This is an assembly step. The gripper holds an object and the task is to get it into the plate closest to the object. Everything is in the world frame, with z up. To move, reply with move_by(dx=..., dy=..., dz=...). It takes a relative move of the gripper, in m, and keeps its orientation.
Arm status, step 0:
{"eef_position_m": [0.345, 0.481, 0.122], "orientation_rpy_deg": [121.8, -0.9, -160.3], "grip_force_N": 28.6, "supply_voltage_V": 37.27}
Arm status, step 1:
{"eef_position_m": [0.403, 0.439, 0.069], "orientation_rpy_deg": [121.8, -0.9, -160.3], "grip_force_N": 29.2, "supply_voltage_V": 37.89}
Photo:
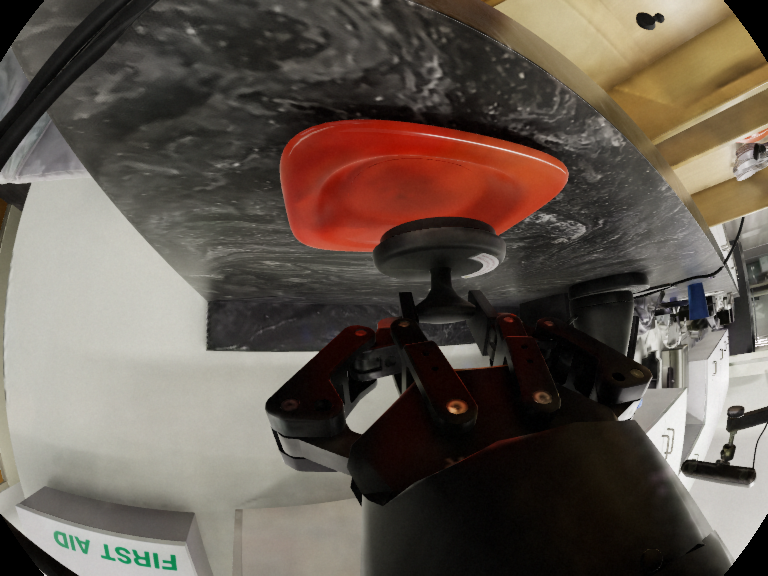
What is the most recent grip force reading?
29.2 N
